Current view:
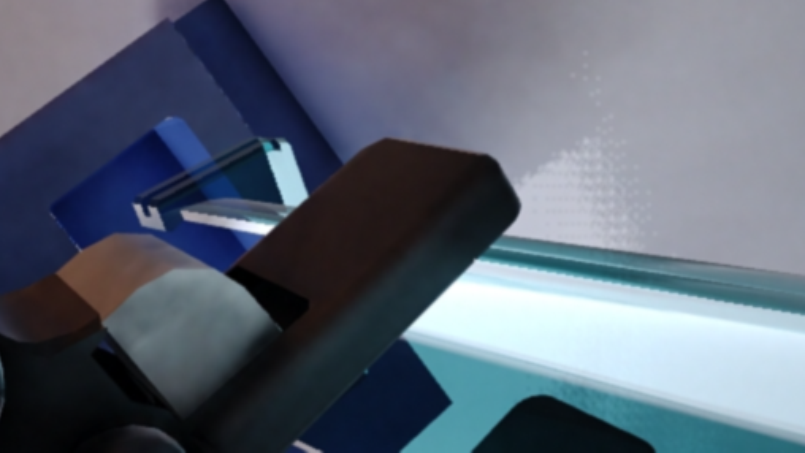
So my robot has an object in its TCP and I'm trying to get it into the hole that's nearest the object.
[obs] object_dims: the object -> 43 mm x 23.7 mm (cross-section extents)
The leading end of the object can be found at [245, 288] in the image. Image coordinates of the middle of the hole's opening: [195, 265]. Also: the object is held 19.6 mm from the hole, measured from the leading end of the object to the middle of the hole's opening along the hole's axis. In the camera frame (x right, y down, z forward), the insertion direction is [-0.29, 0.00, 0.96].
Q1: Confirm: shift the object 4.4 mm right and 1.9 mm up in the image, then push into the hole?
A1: No. That move goes the wrong way. Swing the object's tail end 19 degrees left and 3 degrees up in the image, pivoting on its leading end. Turn it 13 degrees counterclockwise, as seen from its tail end. Shift the object 4.4 mm left and 1.9 mm up in the image. Then slide it straight in.
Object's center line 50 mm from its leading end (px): [479, 353]
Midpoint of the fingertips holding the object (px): [540, 307]
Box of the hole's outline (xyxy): [46, 110, 332, 417]
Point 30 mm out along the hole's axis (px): [232, 285]
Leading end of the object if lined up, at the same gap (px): [217, 277]
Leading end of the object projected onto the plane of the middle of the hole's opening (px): [220, 275]
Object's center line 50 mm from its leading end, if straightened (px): [353, 346]
